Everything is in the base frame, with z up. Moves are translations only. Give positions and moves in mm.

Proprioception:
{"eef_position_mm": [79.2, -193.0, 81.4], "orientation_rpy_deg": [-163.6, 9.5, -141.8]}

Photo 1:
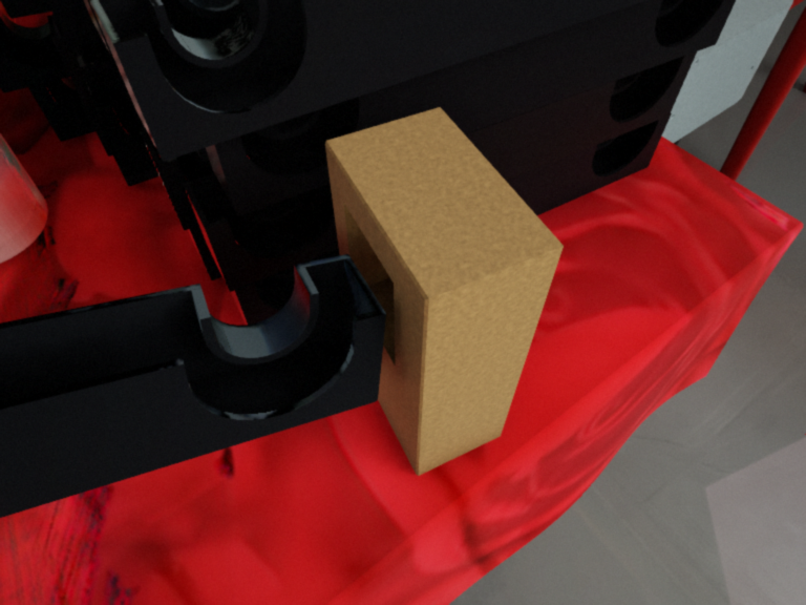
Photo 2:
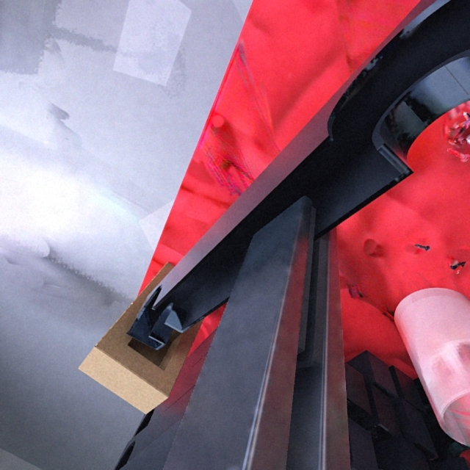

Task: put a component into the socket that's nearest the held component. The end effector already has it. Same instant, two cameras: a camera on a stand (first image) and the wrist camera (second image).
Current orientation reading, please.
[-163.6, 9.5, -141.8]
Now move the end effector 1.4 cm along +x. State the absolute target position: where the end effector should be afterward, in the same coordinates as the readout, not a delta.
[93.2, -193.0, 81.4]
